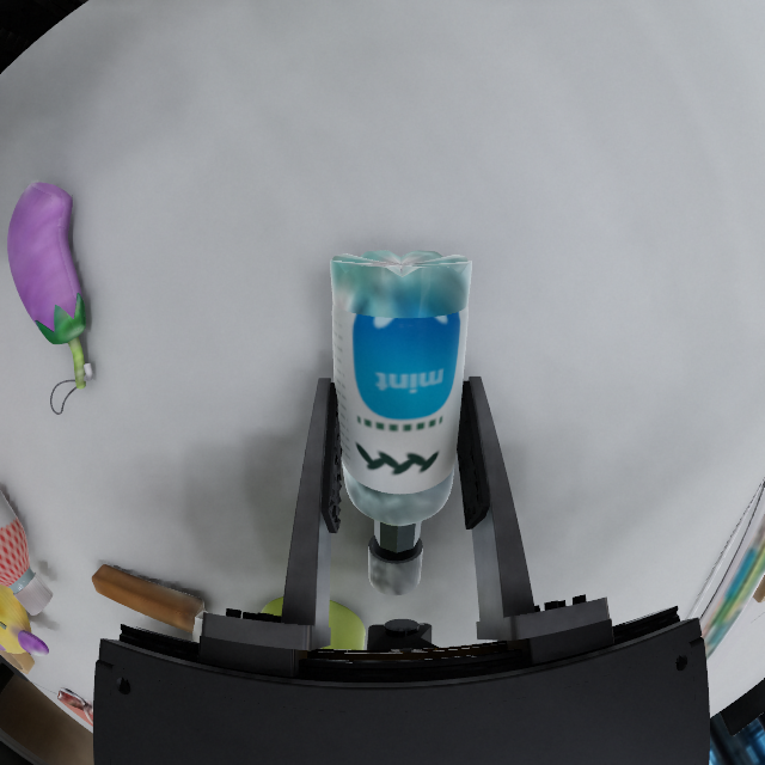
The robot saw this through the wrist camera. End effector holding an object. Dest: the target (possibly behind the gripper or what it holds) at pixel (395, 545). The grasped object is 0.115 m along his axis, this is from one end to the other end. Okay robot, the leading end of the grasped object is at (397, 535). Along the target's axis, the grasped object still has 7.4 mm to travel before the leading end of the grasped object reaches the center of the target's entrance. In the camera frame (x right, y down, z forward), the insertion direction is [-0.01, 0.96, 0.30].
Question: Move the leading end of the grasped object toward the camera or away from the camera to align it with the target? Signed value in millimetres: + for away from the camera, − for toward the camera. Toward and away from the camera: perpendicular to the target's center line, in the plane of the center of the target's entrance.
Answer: 1.9

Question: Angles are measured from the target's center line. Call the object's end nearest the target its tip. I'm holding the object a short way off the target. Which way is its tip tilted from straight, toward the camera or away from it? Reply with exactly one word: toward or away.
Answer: away

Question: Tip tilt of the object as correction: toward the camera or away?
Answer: As correction, the tip should be tilted 9° toward the camera.

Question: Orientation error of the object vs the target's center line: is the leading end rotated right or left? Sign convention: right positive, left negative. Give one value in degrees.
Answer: 0

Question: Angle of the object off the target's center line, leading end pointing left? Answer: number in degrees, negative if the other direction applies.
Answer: 0
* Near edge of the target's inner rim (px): (395, 561)
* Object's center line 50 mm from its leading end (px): (399, 443)
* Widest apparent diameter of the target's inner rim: 46 px
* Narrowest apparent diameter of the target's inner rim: 30 px
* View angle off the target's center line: 48°
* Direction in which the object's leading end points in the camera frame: [0.01, 0.90, 0.44]
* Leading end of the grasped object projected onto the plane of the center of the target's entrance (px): (396, 548)
